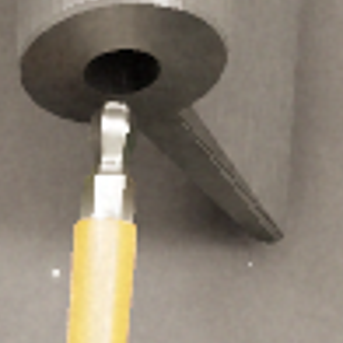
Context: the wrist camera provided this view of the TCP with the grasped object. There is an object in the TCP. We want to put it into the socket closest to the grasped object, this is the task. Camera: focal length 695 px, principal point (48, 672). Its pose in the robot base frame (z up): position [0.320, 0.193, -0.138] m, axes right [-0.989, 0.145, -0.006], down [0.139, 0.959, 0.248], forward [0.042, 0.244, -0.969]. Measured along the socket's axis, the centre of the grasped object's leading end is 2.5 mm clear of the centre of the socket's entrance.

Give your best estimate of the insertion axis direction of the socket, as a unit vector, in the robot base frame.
[-0.13, -0.99, 0.00]
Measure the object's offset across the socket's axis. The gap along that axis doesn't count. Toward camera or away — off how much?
2 mm away from the camera.
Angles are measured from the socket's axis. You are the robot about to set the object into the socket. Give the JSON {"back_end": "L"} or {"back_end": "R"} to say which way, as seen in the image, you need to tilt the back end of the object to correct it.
{"back_end": "R"}
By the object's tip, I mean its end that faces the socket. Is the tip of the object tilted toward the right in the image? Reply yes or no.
yes
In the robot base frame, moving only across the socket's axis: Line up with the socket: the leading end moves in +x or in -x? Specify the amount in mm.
-x, 1 mm
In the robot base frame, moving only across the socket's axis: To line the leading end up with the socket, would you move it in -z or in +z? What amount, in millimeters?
+z, 2 mm
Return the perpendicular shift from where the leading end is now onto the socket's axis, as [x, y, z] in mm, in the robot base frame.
[-0.5, 0.1, 2.0]
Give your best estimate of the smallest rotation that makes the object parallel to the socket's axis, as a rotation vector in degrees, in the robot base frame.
[7, -1, 4]
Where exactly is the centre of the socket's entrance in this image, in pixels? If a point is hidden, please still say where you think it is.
(121, 72)
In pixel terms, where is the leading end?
(115, 108)
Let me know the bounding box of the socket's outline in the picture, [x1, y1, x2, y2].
[83, 48, 160, 94]
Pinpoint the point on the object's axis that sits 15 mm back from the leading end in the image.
(104, 255)
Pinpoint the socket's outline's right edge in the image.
(160, 70)
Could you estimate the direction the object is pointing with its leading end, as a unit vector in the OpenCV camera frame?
[0.06, -0.93, -0.36]
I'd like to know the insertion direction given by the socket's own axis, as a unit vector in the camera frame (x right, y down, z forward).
[-0.01, -0.97, -0.25]
